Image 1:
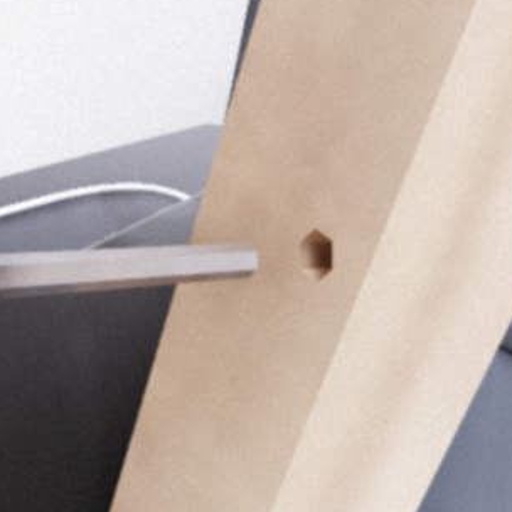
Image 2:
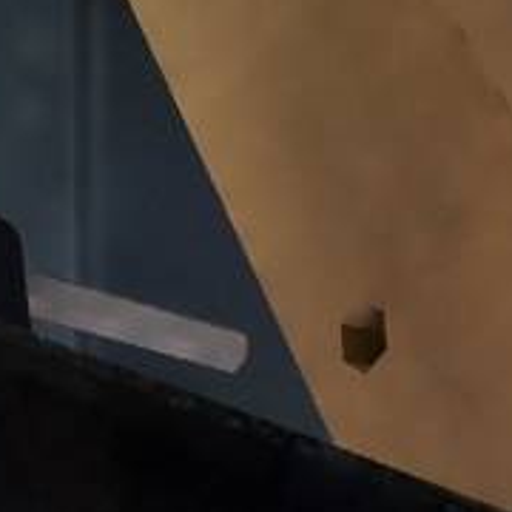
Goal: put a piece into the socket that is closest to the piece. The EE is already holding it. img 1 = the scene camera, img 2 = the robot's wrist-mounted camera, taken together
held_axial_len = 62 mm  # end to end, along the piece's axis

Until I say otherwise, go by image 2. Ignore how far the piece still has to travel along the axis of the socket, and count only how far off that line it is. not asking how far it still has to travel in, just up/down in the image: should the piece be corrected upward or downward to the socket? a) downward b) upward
b

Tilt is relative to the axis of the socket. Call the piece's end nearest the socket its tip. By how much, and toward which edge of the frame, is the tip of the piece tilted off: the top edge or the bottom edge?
6° toward the bottom edge

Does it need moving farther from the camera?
No.

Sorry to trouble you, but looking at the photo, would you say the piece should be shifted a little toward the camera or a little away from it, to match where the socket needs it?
toward

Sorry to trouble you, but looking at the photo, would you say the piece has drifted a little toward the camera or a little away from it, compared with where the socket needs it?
away
